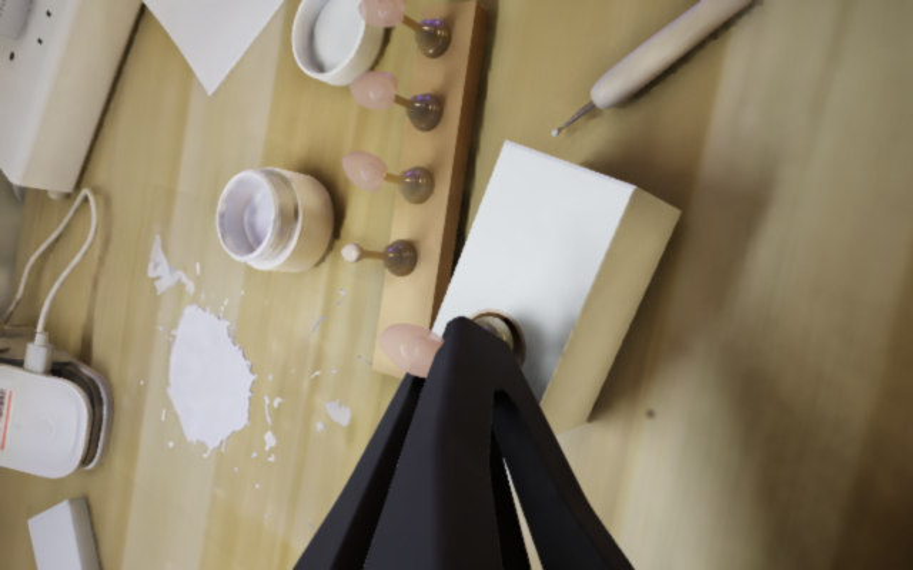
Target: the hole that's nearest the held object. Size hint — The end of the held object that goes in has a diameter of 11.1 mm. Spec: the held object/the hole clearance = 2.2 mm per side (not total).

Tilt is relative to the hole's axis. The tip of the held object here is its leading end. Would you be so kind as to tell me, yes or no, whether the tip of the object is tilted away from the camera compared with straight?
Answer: No
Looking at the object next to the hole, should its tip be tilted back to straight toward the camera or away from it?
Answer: Its tip should be tilted back away from the camera.
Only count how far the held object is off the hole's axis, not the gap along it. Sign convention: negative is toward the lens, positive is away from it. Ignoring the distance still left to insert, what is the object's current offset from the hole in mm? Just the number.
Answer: -3.9
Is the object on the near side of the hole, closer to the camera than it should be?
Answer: Yes
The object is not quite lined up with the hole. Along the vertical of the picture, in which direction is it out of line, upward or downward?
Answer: Upward
